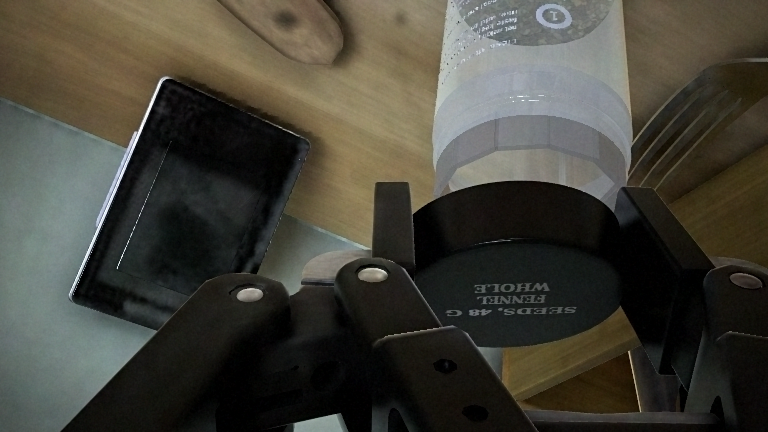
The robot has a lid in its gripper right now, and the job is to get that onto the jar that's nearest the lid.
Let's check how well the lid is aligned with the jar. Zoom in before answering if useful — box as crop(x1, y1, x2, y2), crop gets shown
crop(270, 0, 700, 430)
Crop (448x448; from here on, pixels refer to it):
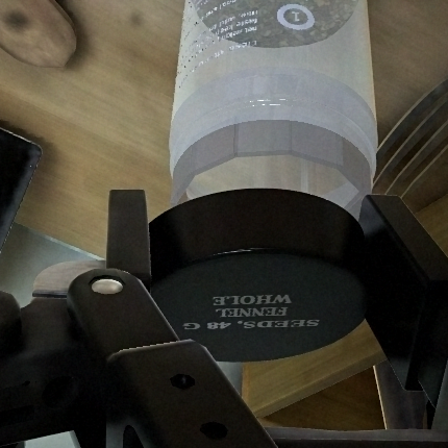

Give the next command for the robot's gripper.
Swing the lid's rear end 6° to the left and 2° toward the viewer, pivoting on its leading end. Move the lid 5 mm to the right and 2 mm toward the viewer. Then push it straight on.

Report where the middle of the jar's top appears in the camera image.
(269,214)

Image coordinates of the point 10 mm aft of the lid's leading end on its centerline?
(249,298)

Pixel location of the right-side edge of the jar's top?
(372,217)

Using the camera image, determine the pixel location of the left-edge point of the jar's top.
(171,212)

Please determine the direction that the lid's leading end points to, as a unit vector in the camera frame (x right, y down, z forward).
[0.01, -0.83, 0.55]

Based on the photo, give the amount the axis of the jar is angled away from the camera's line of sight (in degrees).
53°

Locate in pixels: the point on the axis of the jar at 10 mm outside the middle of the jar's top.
(269,254)

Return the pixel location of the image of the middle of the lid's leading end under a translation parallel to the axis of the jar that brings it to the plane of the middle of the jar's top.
(247,221)
